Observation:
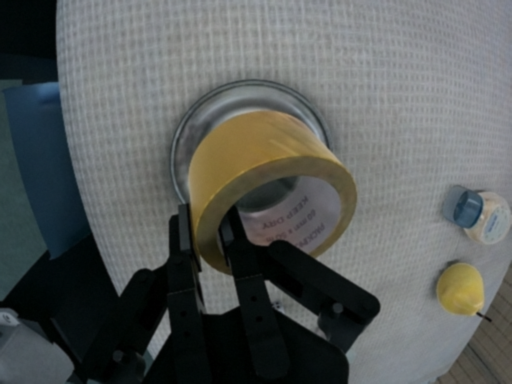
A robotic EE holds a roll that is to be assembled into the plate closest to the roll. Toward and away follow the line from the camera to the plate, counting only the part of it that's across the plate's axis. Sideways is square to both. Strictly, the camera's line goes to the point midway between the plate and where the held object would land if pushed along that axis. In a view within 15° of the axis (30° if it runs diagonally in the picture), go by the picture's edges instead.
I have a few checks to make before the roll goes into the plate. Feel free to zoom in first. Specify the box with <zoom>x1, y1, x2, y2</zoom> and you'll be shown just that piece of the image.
<zoom>80, 30, 350, 300</zoom>
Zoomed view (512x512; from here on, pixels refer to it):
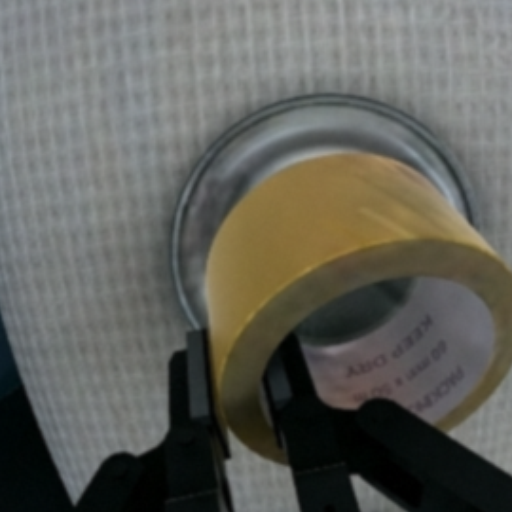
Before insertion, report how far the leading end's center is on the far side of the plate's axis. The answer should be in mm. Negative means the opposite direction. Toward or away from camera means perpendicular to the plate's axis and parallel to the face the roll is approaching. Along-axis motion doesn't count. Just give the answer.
-1.2
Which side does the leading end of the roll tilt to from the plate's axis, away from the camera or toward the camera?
Toward
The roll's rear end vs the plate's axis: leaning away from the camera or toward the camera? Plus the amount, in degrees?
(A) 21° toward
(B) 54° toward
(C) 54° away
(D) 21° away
D
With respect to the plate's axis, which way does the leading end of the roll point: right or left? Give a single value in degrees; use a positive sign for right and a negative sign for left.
0
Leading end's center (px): (336,274)
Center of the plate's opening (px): (330,257)
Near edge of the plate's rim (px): (267,115)
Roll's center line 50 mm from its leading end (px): (379,370)
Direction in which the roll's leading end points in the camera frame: [-0.26, -0.62, 0.74]
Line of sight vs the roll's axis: 39°
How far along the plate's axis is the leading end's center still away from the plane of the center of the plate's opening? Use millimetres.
Unclear from this far: about 17 to 39 mm. A closer look would settle it.
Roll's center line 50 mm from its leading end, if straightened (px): (358,325)
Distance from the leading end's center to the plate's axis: 1.4 mm
